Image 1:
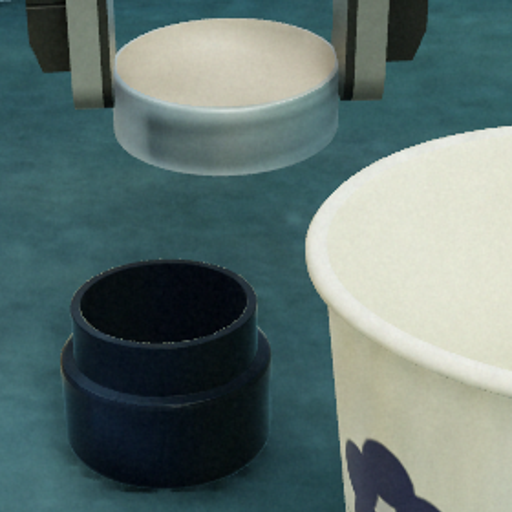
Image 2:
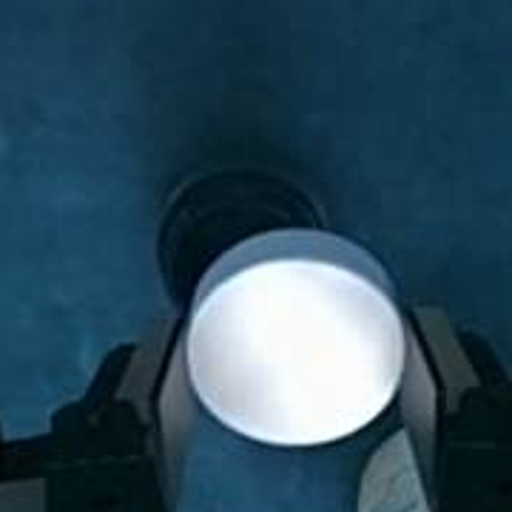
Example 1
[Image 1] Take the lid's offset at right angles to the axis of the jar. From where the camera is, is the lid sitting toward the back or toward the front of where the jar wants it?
back
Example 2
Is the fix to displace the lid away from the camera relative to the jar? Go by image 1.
No
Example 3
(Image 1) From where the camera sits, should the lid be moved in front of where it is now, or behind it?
in front
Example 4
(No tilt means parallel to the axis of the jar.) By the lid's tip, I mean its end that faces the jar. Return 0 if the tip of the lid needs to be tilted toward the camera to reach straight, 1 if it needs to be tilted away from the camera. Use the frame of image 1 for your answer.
0
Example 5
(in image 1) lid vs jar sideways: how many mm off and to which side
12 mm, right
